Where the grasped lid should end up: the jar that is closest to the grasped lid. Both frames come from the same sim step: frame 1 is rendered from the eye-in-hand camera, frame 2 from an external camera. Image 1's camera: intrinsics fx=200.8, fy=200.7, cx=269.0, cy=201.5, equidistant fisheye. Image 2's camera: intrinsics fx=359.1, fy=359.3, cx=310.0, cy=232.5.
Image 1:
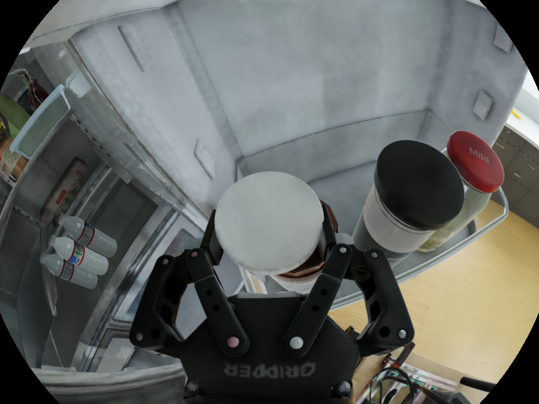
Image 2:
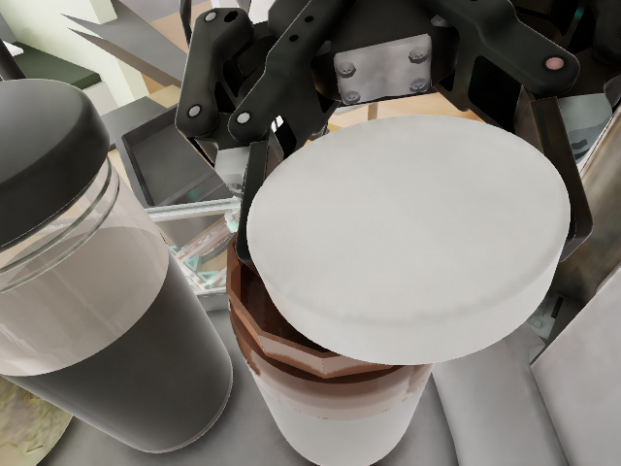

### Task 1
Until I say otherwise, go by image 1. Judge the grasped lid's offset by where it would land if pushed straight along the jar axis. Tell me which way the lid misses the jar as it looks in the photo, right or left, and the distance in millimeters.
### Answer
Left, 15.3 millimeters

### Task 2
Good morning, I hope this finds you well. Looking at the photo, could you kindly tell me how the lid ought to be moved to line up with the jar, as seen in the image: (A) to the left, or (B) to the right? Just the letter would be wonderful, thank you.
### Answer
B

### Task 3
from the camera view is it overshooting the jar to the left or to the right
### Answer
to the left

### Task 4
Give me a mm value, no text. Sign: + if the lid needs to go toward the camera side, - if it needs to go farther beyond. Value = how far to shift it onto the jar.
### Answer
6.2

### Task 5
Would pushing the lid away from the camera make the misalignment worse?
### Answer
Yes

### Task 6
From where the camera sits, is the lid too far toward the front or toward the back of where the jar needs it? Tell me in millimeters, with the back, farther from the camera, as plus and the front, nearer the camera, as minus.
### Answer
+6.2 mm

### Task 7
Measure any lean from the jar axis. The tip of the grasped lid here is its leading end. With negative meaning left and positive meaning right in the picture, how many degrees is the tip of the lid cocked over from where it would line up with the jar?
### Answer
-8.1°

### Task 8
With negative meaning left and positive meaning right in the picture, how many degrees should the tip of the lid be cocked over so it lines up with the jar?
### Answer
8.1°

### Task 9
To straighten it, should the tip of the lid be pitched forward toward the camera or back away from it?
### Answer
The tip should be pitched forward toward the camera.

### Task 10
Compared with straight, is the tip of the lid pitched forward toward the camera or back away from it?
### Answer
The tip is pitched back away from the camera.
